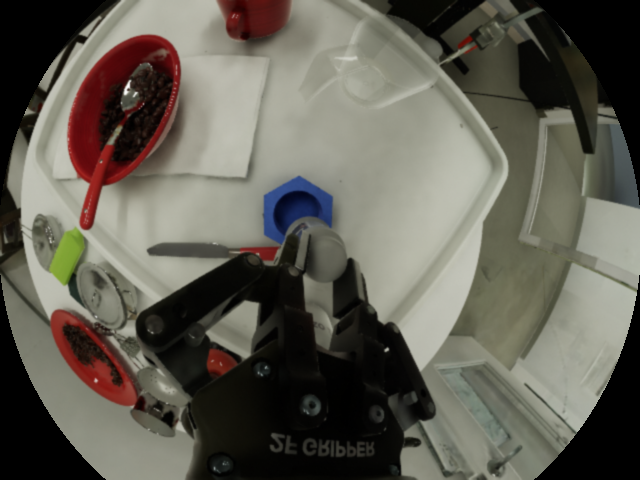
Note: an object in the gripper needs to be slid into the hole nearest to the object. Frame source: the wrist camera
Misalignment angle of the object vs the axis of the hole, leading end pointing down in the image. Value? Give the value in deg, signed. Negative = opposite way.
3.4
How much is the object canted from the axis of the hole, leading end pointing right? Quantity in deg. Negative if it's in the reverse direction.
-2.7
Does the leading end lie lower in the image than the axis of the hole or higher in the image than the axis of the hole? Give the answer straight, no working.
Lower
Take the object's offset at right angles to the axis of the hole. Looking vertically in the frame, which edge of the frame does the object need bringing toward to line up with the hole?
The top edge
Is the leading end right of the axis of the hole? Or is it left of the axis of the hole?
Right
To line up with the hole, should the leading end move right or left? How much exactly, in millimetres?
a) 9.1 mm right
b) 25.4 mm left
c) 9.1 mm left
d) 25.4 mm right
c
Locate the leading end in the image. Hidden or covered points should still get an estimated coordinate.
[308, 240]
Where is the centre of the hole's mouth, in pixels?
[298, 215]
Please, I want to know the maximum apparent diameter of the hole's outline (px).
50
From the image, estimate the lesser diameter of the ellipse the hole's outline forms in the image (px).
49
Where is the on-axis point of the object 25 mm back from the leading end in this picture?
[313, 246]
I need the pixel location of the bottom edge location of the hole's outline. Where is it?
[298, 239]
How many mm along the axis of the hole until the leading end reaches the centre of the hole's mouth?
Can't tell exactly when looking along the axis: about 0 to 17 mm. A look from the side would settle it.
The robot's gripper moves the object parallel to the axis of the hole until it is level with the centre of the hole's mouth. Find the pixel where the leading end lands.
[308, 239]
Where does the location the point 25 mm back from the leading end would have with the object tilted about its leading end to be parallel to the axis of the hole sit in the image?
[312, 248]
